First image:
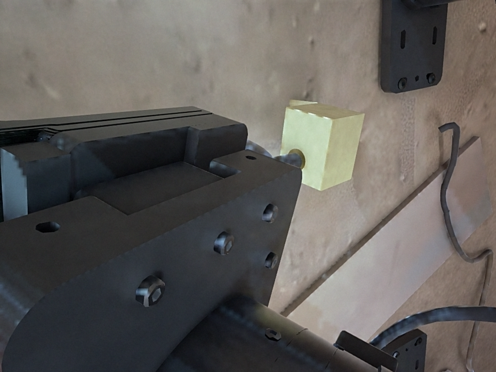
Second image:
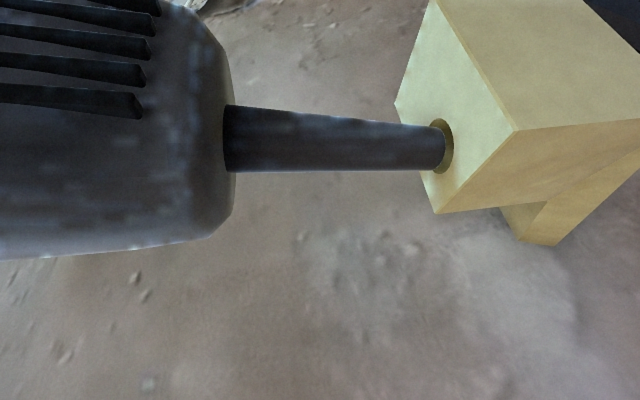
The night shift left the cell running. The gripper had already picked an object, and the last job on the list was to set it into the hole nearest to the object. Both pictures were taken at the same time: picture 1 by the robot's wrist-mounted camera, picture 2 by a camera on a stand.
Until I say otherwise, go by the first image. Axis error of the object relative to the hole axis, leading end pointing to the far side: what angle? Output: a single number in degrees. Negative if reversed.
+9
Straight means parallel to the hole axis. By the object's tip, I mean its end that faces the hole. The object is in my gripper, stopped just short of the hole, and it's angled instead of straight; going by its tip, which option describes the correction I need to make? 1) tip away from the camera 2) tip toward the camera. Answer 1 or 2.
2
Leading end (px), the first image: (294, 161)
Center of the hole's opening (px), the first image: (296, 159)
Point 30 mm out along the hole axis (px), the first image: (265, 168)
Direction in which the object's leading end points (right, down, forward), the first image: [0.59, -0.22, 0.78]
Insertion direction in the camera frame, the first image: [0.71, -0.22, 0.67]
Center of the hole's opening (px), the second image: (437, 146)
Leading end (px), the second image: (433, 149)
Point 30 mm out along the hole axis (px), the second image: (331, 157)
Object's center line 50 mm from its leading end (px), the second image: (245, 140)
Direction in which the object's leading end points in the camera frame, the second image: [0.98, 0.01, 0.18]
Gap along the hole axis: 1.5 mm
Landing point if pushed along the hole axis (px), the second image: (438, 148)
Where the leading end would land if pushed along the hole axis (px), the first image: (296, 161)
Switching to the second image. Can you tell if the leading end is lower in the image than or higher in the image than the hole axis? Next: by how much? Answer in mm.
Lower, 0.6 mm
